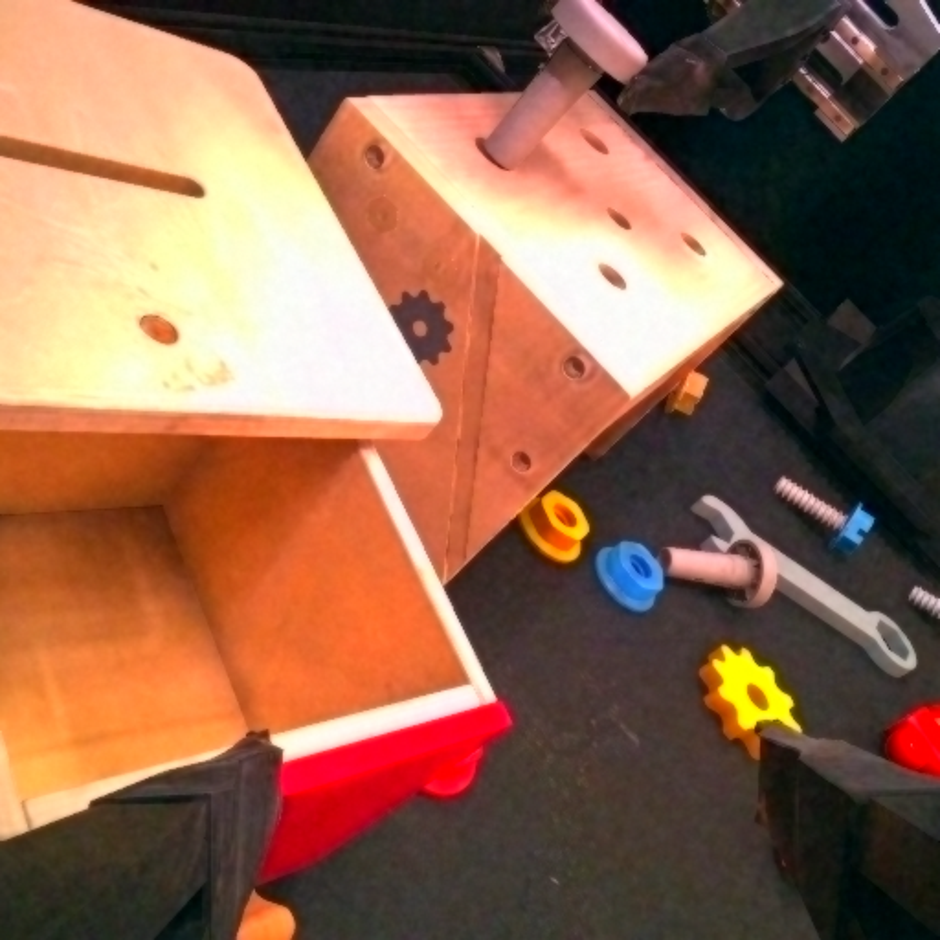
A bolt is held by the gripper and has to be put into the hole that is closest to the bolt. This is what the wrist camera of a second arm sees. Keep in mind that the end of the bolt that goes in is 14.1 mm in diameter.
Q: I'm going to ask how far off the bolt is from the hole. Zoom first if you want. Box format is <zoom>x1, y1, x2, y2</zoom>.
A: <zoom>410, 40, 600, 230</zoom>
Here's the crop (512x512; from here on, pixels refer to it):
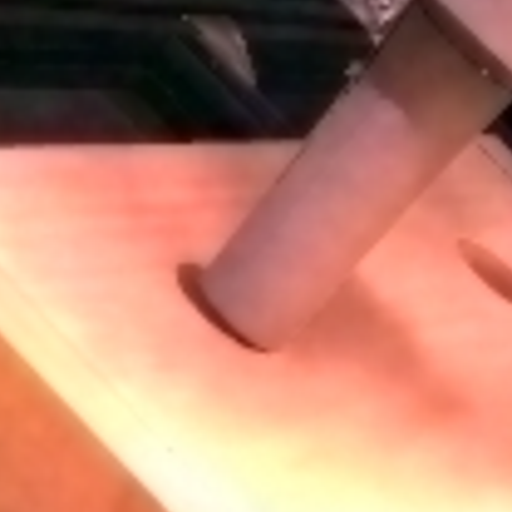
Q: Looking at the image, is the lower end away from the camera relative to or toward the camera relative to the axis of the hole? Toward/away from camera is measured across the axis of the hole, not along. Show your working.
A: Lower end at (238, 316), hole at (227, 307)
Gap along the axis ≈ 1.1 mm
Pushed straight in, it lands at (233, 322)
Its miss has a component of 7.9 px toward the camera
Scale that way ≈ 2.72 px/mm
Offset = 7.9 / 2.72 = 2.9 mm
Answer: Toward
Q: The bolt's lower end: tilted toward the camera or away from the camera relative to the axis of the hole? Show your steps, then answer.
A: Lower end at (238, 316)
30 mm back along its center line: (396, 127)
If it were straight, that would be at (385, 123)
The difference has a component of 5.8 px away from the camera
At about 2.26 px/mm, that's 5.8 / 2.26 = 2.6 mm
Its top leans asin(2.6 / 30) = 5° that way, so its lower end points toward the camera
Answer: Toward
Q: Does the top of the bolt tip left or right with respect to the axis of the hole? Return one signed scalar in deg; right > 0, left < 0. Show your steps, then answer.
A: Lower end at (238, 316)
30 mm back along its center line: (396, 127)
If it were straight, that would be at (385, 123)
The difference has a component of 11.0 px right
At about 8.36 px/mm, that's 11.0 / 8.36 = 1.3 mm
Its top leans asin(1.3 / 30) = 2° that way, so its lower end points left
Answer: 2
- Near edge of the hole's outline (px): (213, 325)
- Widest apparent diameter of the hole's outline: 130 px
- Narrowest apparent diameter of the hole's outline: 44 px
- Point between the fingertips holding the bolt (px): (478, 15)
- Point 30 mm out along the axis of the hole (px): (372, 116)
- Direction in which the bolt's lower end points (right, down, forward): [-0.63, 0.62, 0.47]
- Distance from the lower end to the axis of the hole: 3.4 mm
